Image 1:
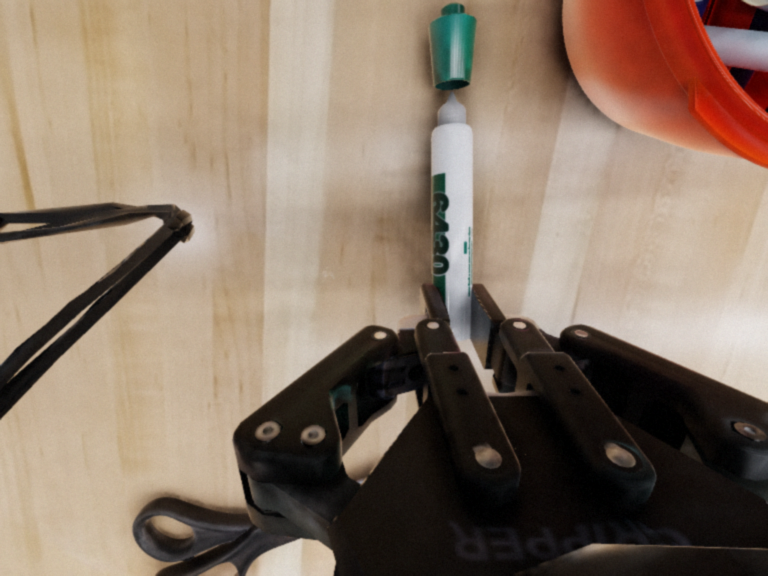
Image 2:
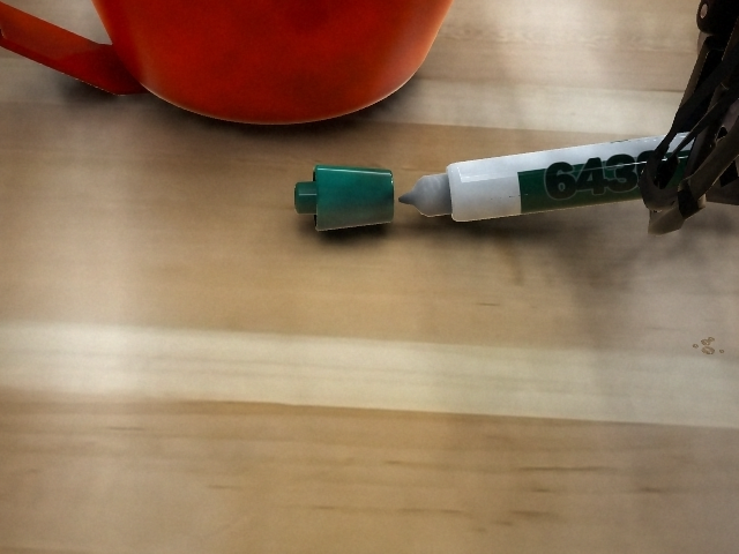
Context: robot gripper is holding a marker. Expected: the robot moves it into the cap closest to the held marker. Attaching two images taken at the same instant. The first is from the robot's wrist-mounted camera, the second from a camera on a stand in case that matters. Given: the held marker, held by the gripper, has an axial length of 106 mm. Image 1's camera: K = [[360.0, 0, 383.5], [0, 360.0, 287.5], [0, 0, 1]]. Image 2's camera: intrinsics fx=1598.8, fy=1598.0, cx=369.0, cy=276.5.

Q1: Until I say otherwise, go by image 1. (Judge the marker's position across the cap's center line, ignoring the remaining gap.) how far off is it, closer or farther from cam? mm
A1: farther, 1.8 mm

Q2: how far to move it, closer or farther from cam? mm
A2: closer, 1.8 mm

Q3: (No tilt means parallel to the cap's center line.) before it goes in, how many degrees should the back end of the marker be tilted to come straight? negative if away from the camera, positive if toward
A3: -8.0°

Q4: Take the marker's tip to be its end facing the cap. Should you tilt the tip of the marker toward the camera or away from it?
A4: toward

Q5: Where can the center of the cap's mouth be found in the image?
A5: (452, 85)

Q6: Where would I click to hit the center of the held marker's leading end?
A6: (451, 92)

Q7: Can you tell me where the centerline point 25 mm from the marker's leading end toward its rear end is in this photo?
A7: (451, 153)

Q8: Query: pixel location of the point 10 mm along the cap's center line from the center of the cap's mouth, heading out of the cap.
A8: (451, 111)

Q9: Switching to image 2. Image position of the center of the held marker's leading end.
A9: (398, 200)

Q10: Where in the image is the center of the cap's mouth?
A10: (391, 195)

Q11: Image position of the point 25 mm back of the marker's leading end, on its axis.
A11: (483, 189)

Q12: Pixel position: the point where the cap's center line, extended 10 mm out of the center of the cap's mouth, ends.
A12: (425, 194)

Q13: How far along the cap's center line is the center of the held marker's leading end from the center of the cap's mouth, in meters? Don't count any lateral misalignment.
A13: 0.0023 m

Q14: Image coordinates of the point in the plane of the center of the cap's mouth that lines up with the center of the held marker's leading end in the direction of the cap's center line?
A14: (390, 200)

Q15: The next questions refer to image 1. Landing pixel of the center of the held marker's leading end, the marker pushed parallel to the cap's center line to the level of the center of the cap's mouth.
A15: (451, 86)
